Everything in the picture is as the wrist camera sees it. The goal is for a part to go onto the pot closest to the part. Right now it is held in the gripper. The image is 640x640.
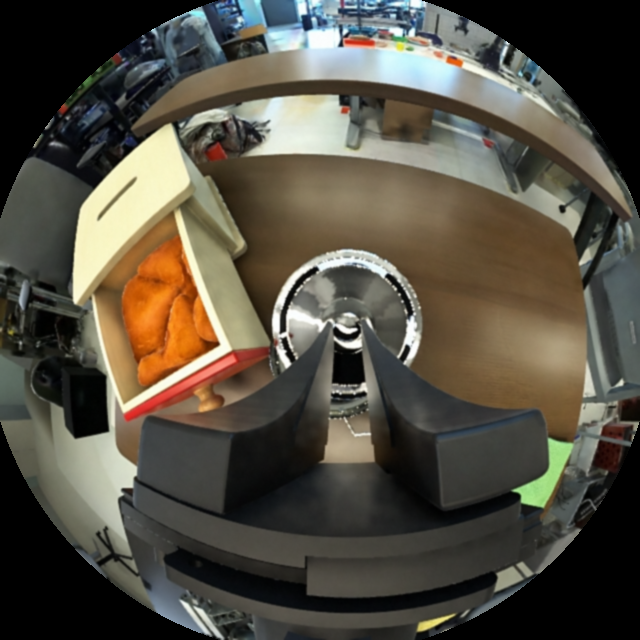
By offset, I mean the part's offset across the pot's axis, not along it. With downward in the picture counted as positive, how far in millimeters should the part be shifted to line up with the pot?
+16 mm

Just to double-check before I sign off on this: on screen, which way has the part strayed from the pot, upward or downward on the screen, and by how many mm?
Upward, 16 mm

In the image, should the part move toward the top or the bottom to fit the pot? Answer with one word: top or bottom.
bottom

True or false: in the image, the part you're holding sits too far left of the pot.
False

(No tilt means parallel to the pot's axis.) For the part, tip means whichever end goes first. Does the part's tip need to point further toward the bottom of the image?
Yes
